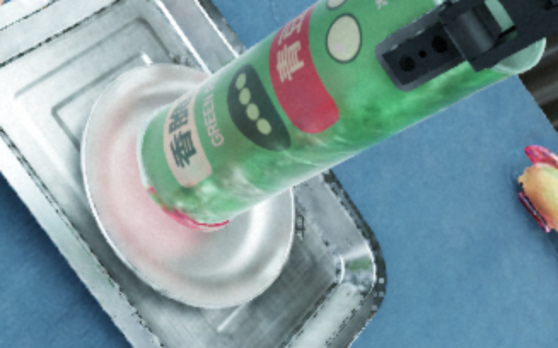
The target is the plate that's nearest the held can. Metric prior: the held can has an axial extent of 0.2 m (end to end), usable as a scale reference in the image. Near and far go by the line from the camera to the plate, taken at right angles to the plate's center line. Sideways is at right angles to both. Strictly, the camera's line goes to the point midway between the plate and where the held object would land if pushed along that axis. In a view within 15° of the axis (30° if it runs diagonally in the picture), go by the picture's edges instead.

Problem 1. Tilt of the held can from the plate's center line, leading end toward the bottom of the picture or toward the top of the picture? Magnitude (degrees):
0°
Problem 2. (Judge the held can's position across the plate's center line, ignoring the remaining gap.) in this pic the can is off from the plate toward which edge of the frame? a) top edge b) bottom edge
a
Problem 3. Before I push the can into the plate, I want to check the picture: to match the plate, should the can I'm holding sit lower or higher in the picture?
lower
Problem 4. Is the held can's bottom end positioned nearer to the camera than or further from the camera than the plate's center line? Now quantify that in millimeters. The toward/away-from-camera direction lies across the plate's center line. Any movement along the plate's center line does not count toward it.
1 mm nearer
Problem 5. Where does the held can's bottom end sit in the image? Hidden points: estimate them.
[190, 167]
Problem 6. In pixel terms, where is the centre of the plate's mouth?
[196, 181]
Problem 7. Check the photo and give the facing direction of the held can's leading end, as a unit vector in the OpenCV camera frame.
[-0.59, 0.32, 0.74]
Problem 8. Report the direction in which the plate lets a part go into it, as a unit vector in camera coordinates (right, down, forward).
[-0.58, 0.33, 0.74]
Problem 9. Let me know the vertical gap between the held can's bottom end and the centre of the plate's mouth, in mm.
3
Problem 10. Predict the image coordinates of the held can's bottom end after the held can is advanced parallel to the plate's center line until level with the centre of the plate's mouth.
[187, 169]
